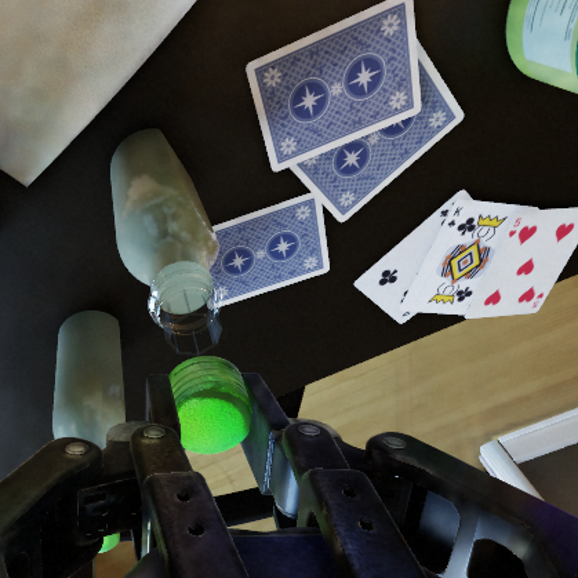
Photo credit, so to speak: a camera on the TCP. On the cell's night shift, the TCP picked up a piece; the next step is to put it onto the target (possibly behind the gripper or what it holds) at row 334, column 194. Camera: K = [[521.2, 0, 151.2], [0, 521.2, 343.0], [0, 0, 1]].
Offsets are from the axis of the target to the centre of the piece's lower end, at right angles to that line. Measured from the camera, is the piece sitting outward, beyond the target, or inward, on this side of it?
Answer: Outward

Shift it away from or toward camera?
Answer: Toward

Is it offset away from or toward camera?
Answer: Away

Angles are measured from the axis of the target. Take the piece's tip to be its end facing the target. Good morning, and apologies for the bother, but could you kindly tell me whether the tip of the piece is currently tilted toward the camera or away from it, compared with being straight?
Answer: Away

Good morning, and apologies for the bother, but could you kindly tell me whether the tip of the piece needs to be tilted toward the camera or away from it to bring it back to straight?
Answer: Toward

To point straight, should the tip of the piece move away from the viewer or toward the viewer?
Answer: toward

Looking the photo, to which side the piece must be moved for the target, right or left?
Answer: Right
